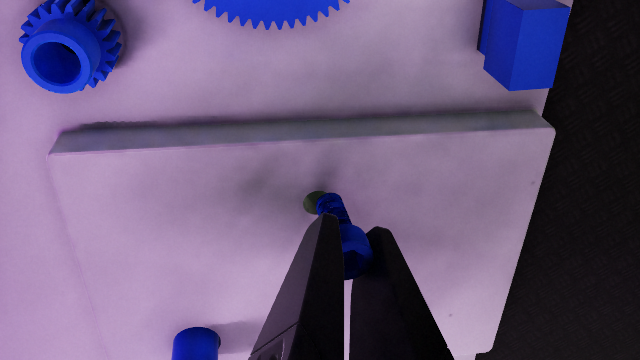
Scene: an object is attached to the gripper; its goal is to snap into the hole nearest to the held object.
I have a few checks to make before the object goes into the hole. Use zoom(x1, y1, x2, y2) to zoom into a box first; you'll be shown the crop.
zoom(250, 130, 390, 270)
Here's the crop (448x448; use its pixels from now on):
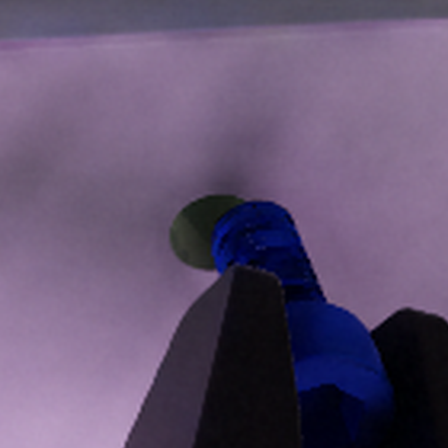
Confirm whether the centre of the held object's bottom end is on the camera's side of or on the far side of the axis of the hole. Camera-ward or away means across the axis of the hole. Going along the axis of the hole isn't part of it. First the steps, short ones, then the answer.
Leading end at (252, 234), hole at (216, 233)
Gap along the axis ≈ 5.1 mm
Pushed straight in, it lands at (243, 203)
Its miss has a component of 22.3 px towards the camera
Scale that way ≈ 8.29 px/mm
Offset = 22.3 / 8.29 = 2.7 mm
So: Camera's side
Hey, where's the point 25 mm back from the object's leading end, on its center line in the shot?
(305, 398)
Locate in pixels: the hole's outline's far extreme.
(225, 269)
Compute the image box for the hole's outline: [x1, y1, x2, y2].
[171, 195, 261, 270]
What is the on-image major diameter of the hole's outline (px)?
91 px
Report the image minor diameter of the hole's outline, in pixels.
74 px
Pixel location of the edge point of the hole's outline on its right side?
(261, 222)
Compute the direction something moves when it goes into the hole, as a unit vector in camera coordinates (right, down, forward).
[-0.14, -0.54, 0.83]
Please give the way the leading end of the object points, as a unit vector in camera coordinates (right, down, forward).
[-0.16, -0.50, 0.85]
